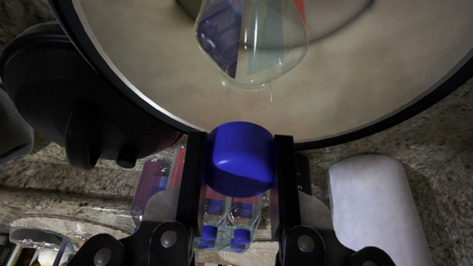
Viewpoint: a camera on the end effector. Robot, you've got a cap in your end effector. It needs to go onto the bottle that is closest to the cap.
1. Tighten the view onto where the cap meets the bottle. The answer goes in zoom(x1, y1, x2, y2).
zoom(150, 70, 310, 230)
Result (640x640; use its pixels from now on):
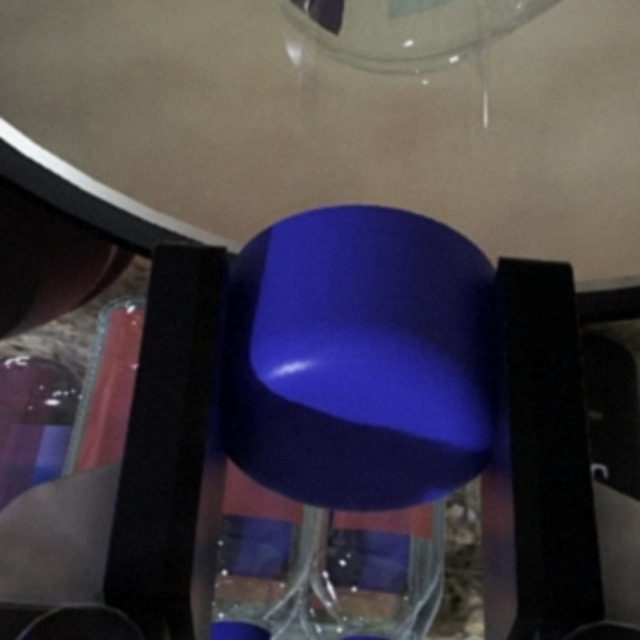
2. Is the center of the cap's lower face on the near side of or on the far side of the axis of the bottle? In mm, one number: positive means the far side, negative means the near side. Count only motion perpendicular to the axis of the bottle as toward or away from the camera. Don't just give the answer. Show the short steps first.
Leading end at (364, 301), bottle at (392, 108)
Gap along the axis ≈ 31.5 mm
Pushed straight on, it lands at (379, 97)
Its miss has a component of 10.2 px to the near side
Scale that way ≈ 5.3 px/mm
Offset = 10.2 / 5.3 = 1.9 mm
So: -1.9
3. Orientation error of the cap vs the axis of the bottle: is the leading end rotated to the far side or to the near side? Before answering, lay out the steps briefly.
Leading end at (364, 301)
20 mm back along its center line: (355, 451)
If it were straight, that would be at (351, 463)
The difference has a component of 11.2 px to the near side
At about 4.24 px/mm, that's 11.2 / 4.24 = 2.6 mm
Its rear end leans asin(2.6 / 20) = 7° that way, so its leading end points to the far side
So: Far side
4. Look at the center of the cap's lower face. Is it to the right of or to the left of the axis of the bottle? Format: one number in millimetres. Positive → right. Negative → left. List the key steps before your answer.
Leading end at (364, 301), bottle at (392, 108)
Gap along the axis ≈ 31.5 mm
Pushed straight on, it lands at (379, 97)
Its miss has a component of 13.3 px left
Scale that way ≈ 7.68 px/mm
Offset = 13.3 / 7.68 = 1.7 mm
So: -1.7
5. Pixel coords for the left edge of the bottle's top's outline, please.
(294, 102)
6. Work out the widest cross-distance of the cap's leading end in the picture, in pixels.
276 px
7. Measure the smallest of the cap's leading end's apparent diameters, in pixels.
181 px
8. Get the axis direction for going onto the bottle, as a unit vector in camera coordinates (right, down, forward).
[0.07, -0.81, 0.58]
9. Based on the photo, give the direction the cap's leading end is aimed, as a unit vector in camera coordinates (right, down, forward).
[0.06, -0.73, 0.68]
